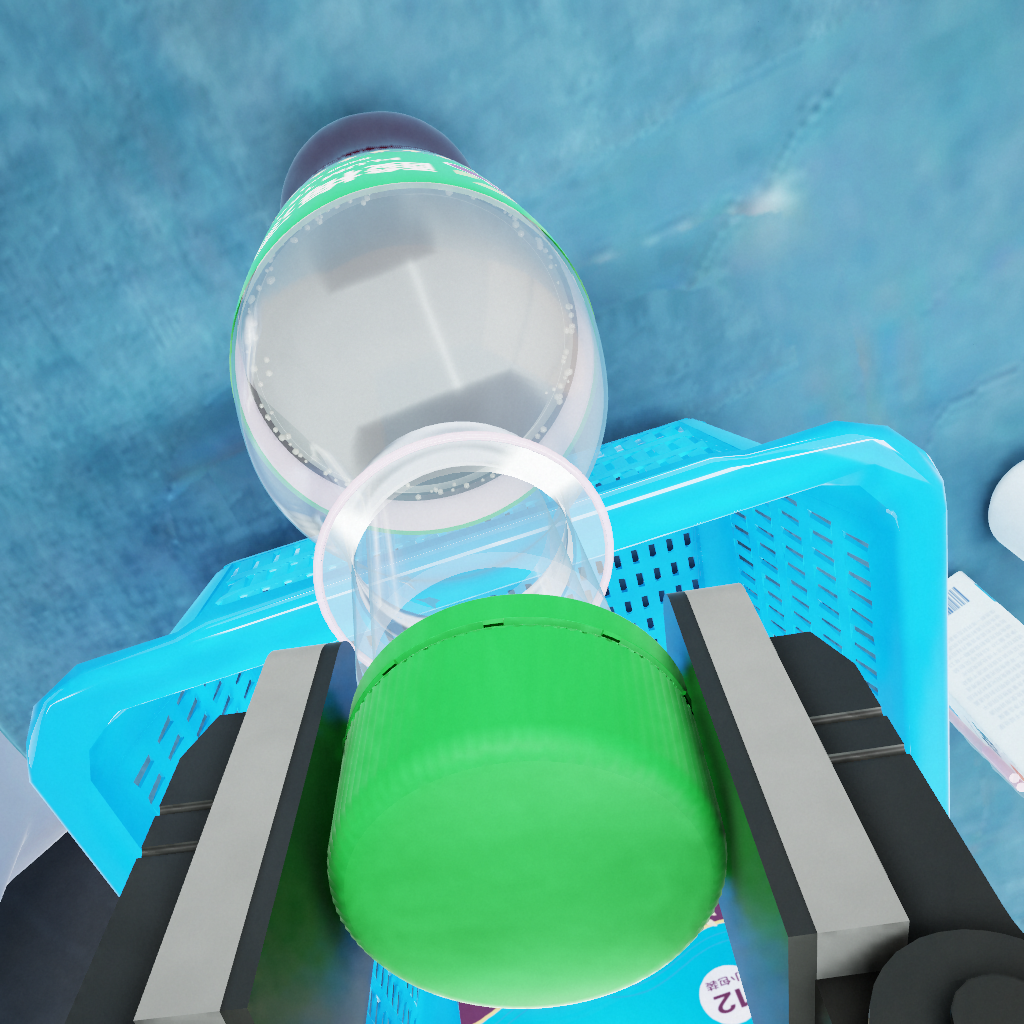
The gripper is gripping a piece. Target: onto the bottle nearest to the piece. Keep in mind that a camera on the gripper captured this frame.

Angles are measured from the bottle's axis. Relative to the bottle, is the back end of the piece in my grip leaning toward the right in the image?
No
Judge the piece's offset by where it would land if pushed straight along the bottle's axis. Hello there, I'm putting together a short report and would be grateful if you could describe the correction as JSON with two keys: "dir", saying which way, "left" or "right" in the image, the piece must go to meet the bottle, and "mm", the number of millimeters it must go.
{"dir": "left", "mm": 1.2}
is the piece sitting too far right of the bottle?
yes
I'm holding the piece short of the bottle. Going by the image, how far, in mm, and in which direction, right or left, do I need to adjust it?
1.2 mm, left
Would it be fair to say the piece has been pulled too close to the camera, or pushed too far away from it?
pushed
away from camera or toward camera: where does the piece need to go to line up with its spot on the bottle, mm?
toward camera, 3.3 mm
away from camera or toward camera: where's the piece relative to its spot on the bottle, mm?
away from camera, 3.3 mm
